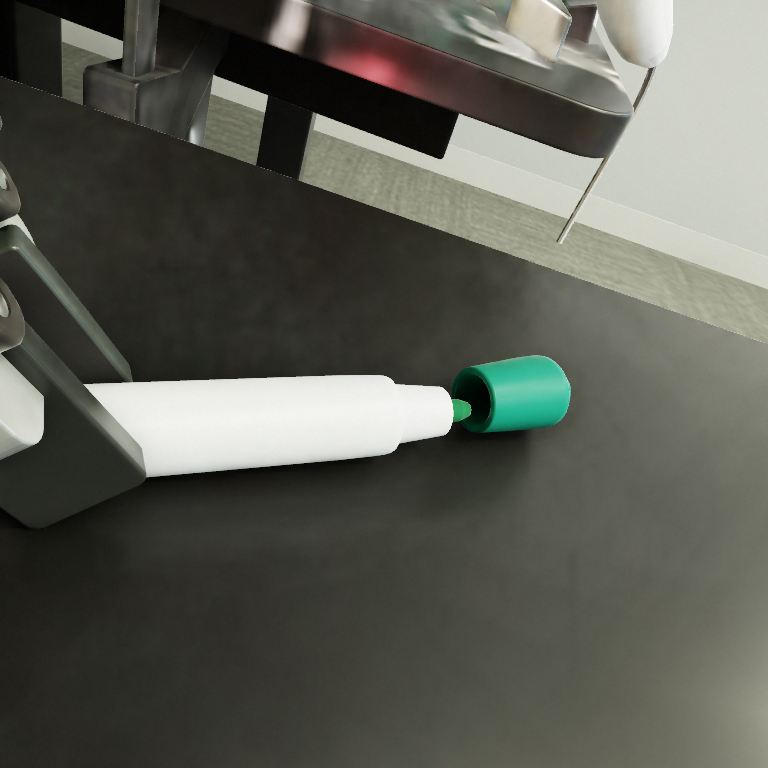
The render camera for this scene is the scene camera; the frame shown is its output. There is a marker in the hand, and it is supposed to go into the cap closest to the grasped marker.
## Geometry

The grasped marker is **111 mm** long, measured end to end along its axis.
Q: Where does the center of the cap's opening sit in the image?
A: (471, 400)
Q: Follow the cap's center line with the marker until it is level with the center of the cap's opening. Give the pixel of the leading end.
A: (479, 407)
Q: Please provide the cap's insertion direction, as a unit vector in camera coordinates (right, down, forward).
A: [0.87, -0.09, 0.49]
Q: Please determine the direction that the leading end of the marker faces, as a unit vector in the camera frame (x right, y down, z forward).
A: [0.91, -0.04, 0.42]
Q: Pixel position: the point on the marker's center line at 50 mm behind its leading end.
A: (255, 422)
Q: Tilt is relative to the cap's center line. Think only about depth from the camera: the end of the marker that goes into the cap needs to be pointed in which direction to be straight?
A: Away from the camera
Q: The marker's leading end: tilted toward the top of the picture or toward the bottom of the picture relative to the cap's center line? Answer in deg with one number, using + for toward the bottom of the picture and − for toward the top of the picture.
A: 3.5
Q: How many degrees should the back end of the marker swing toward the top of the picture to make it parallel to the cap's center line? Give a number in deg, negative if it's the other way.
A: -3.5
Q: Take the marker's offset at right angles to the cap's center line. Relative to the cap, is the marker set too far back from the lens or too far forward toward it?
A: Too far forward toward the lens, 3 mm.
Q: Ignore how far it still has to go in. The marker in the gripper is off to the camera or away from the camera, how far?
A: To the camera, 3 mm.
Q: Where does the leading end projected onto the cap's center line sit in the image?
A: (460, 401)
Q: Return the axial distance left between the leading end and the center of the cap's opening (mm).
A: 3 mm
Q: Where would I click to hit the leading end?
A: (468, 409)
